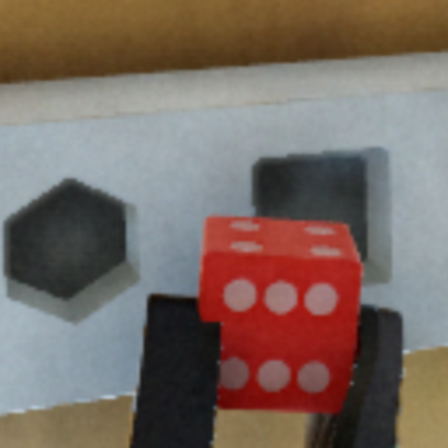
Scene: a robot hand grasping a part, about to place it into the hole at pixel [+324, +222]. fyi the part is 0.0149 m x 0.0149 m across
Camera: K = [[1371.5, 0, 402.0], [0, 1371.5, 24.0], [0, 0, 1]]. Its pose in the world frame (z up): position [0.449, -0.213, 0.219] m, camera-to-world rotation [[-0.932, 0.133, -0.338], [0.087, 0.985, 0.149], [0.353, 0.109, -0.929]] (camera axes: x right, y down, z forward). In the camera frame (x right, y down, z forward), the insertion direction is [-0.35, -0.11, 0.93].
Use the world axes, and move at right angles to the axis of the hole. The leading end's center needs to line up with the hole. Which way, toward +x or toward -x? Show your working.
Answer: Move to the right ≈ 10.8 mm, along [-1.00, 0.09, 0.00]
Move toward the bottom of the picture ≈ -1.8 mm, along [0.09, 1.00, 0.00]
x: 10.8 × -1.0 + -1.8 × 0.09 = -11.0 mm
So: -x

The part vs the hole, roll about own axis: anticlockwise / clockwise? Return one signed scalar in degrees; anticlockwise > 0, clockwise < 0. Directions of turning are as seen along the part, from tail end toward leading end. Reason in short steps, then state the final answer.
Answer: Across its leading end, its midline runs from [198, 283] to [342, 291]
Matched to the hole, that would run from [198, 291] to [343, 283]
So it's rolled about 7° clockwise
So: -7

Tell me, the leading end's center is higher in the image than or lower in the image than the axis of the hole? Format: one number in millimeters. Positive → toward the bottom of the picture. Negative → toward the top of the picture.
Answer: 1.8

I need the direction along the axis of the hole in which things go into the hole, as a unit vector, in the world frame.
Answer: [0.00, 0.00, -1.00]

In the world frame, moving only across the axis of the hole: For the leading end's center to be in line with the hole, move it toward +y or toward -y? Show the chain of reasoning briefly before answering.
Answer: Move to the right ≈ 10.8 mm, along [-1.00, 0.09, 0.00]
Move toward the bottom of the picture ≈ -1.8 mm, along [0.09, 1.00, 0.00]
y: 10.8 × 0.09 + -1.8 × 1.0 = -0.8 mm
So: -y

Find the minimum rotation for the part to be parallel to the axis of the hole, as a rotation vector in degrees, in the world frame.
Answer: [-1, -13, 0]

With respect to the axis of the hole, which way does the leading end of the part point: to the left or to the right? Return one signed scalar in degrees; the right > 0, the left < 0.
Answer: 13

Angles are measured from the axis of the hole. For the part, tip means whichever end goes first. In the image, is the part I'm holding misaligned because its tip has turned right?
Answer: Yes

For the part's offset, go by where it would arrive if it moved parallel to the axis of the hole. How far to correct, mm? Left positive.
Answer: -10.8 mm

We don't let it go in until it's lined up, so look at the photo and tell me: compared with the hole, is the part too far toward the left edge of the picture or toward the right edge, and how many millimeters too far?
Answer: Toward the left edge, 10.8 mm
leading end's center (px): [271, 287]
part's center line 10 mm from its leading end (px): [275, 319]
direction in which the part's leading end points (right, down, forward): [-0.13, -0.12, 0.98]
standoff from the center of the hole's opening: 16.3 mm
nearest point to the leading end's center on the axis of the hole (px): [370, 259]
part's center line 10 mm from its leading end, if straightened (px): [298, 317]
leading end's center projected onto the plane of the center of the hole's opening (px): [233, 246]
